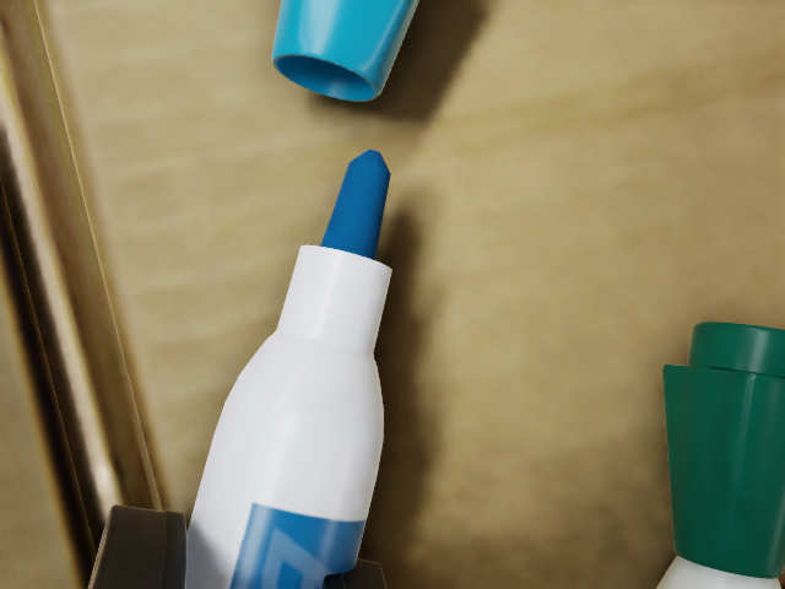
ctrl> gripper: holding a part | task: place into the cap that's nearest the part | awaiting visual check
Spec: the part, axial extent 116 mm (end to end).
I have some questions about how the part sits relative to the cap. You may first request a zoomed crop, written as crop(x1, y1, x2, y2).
crop(80, 0, 560, 480)
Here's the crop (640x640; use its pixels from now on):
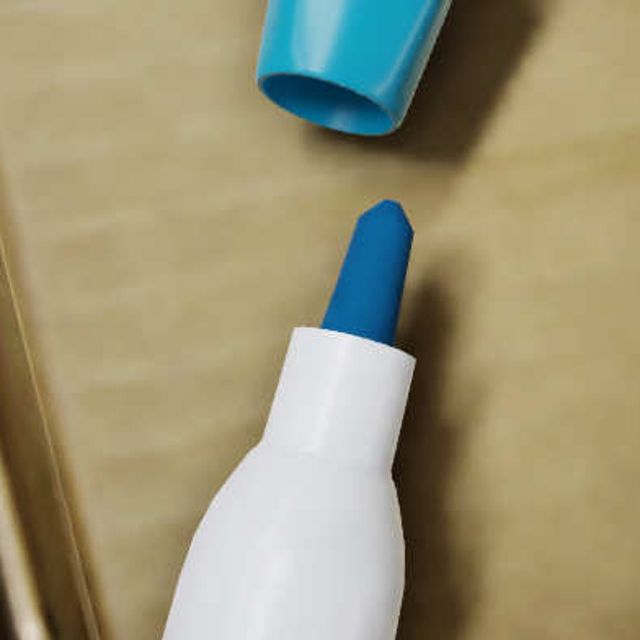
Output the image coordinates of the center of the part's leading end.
(391, 203)
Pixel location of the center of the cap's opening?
(327, 105)
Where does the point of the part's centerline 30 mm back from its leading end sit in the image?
(298, 567)
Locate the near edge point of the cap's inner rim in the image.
(331, 82)
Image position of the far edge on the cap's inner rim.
(324, 125)
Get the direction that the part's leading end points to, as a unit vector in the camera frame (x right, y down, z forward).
[0.24, -0.96, 0.11]
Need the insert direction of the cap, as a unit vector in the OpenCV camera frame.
[0.27, -0.96, 0.10]
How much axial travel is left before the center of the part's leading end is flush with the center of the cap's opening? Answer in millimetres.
6 mm
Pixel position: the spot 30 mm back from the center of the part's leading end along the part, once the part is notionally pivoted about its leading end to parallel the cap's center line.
(289, 564)
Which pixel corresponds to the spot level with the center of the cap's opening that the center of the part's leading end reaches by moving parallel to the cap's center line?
(412, 128)
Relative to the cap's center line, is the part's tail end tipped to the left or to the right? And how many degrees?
right, 1°
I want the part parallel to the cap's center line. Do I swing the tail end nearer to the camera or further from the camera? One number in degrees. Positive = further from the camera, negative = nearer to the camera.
1
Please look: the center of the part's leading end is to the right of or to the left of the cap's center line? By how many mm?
right, 7 mm
